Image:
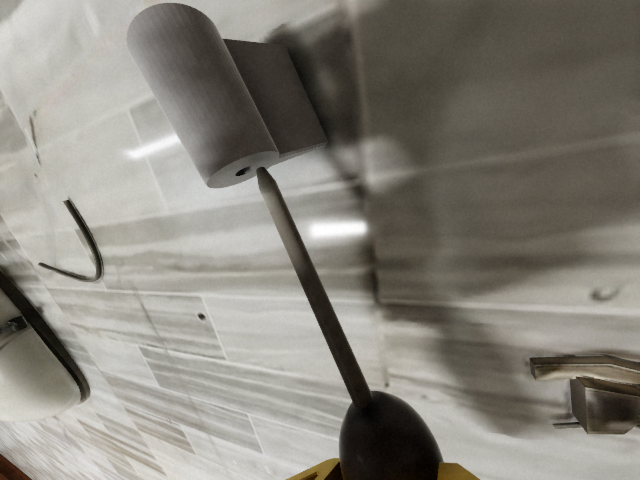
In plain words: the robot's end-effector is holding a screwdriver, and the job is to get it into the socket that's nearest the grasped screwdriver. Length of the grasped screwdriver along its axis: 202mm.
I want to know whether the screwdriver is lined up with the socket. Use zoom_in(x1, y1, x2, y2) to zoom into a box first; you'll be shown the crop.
zoom_in(190, 130, 290, 230)
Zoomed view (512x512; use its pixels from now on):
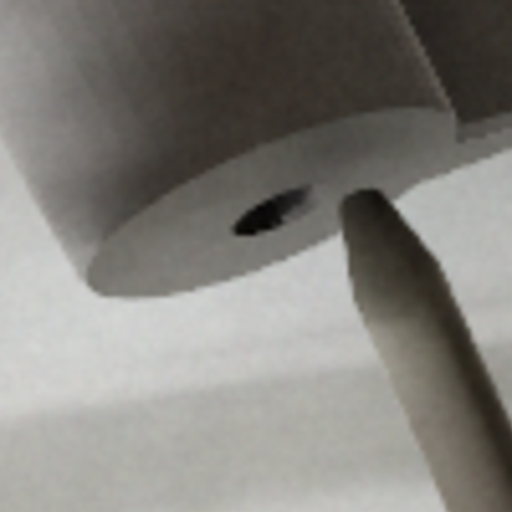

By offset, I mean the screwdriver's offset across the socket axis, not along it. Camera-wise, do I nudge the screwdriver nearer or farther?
farther

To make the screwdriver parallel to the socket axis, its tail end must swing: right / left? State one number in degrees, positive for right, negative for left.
4

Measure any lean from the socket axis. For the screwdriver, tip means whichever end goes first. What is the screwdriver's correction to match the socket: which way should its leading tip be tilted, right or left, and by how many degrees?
Left, 4 degrees

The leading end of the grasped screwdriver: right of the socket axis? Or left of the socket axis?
right

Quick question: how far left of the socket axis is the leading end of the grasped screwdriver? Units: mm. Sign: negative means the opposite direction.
-5

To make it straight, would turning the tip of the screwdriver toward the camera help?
Yes

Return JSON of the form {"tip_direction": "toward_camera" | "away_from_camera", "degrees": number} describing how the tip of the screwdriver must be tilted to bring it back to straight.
{"tip_direction": "toward_camera", "degrees": 15}
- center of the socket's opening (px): [282, 210]
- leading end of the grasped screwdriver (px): [361, 202]
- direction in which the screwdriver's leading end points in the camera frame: [-0.41, -0.91, 0.10]
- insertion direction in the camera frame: [-0.44, -0.88, -0.17]
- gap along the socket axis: 3 mm
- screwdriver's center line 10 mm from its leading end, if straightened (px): [432, 338]
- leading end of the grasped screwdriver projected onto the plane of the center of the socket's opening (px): [340, 162]
